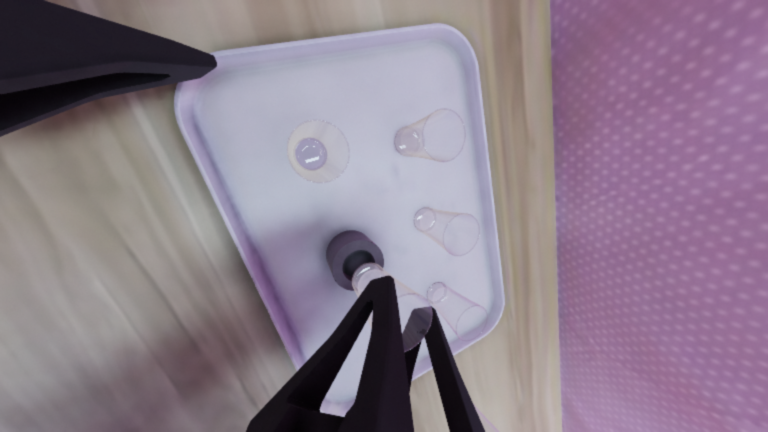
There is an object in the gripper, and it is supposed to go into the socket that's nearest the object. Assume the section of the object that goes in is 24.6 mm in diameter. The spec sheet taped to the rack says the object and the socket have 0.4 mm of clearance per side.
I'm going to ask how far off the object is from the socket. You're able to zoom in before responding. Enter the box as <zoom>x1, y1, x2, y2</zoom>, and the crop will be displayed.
<zoom>310, 230, 450, 370</zoom>
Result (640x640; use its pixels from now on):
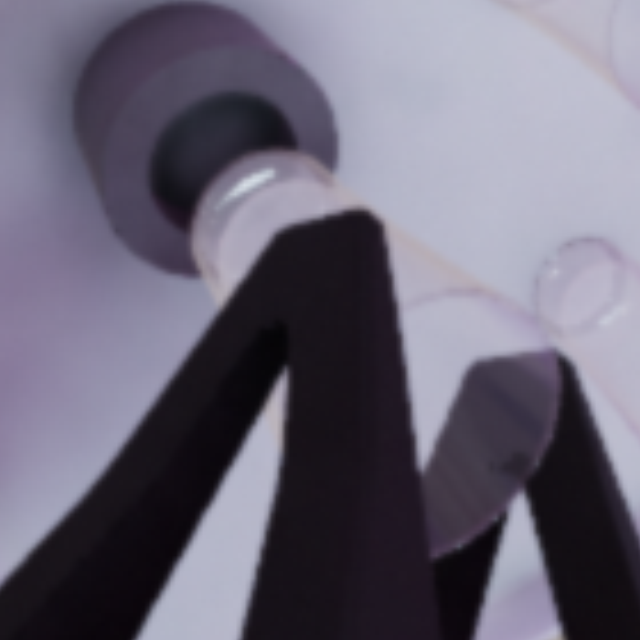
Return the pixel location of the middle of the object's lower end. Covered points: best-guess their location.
(263, 219)
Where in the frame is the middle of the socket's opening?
(225, 165)
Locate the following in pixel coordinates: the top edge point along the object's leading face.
(262, 146)
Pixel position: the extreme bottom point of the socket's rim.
(226, 236)
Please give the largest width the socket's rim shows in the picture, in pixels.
158 px
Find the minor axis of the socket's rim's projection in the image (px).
136 px
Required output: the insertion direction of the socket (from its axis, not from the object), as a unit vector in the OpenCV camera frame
[-0.37, -0.20, 0.91]
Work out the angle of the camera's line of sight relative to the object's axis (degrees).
32.8°
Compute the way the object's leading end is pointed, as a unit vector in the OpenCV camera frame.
[-0.40, -0.20, 0.89]
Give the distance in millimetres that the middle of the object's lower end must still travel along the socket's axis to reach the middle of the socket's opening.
15 mm
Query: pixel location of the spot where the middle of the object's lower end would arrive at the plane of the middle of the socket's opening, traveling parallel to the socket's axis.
(234, 179)
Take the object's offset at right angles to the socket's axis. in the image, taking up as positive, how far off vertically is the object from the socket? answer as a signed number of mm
-3 mm
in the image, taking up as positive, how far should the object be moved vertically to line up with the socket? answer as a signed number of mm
+3 mm
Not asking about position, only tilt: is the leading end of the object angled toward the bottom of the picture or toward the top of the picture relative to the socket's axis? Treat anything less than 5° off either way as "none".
none
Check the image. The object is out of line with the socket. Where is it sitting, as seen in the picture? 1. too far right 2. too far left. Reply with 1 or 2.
1
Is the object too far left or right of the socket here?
right
